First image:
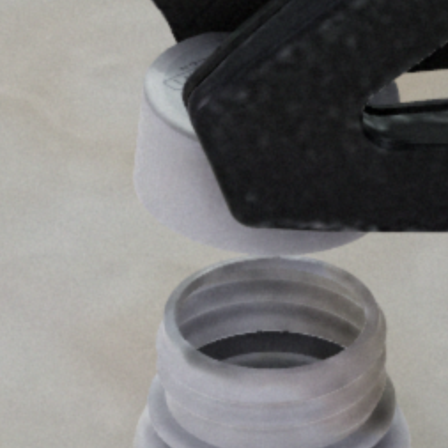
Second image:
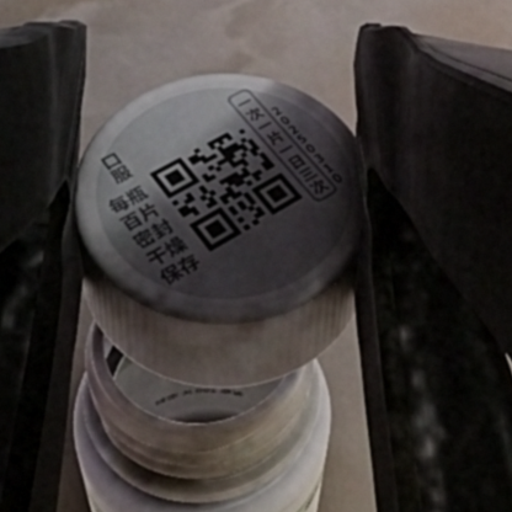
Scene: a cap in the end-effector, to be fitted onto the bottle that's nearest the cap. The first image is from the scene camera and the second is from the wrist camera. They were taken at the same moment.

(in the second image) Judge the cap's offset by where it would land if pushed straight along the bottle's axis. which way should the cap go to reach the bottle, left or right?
left

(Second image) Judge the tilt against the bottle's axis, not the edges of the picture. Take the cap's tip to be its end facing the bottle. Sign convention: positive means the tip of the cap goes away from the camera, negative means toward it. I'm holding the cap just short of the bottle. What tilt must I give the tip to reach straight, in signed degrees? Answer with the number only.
-4

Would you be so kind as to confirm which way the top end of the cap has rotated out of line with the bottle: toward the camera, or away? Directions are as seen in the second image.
Toward

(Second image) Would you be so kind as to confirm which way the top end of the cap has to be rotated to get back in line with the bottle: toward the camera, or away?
Away
